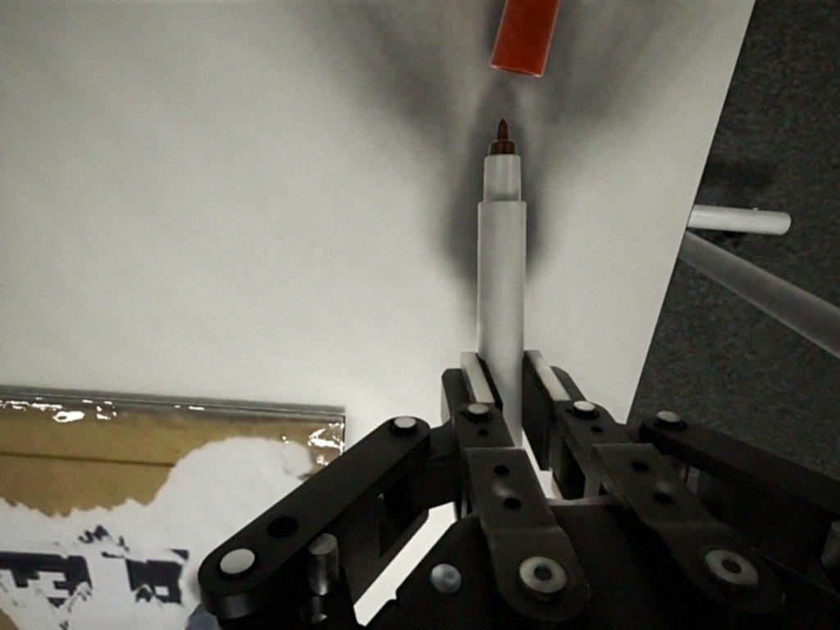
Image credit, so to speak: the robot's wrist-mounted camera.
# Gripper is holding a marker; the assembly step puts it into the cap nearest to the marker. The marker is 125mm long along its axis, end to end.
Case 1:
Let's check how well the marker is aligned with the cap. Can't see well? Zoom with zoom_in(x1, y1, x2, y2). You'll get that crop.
zoom_in(420, 20, 590, 190)
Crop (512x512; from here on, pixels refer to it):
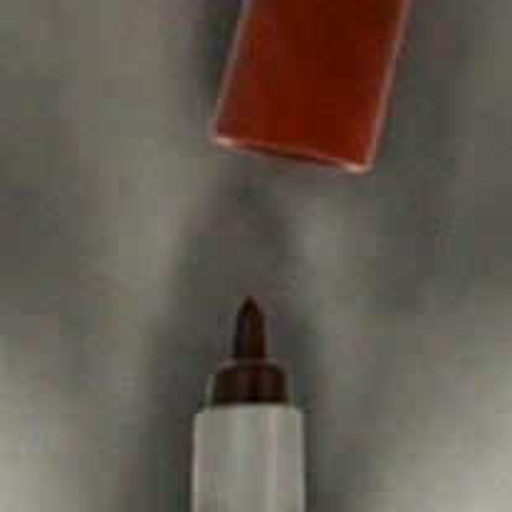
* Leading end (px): (249, 293)
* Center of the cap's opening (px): (288, 155)
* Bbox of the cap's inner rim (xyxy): [230, 142, 347, 167]
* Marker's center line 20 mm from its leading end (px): (247, 490)
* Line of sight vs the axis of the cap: 86°
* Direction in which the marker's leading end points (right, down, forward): [-0.01, -0.99, -0.11]
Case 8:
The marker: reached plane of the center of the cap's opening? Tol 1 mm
No
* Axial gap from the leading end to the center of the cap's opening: 14 mm
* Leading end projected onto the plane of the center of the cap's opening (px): (284, 152)
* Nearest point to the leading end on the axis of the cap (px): (254, 294)
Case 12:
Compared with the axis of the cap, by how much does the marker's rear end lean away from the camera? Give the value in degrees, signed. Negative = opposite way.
-16
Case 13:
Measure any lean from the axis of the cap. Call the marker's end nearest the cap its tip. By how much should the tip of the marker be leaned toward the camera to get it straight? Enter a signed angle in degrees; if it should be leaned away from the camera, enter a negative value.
16°
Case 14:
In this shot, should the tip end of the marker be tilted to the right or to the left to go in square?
It should be tilted to the right.
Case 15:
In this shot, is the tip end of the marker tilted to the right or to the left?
It's tilted to the left.
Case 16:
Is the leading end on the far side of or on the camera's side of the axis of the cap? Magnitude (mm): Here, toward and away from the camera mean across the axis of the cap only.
Unclear from this view: probably between 14 mm to the camera's side and 1 mm to the far side. A closer look or another angle would help.
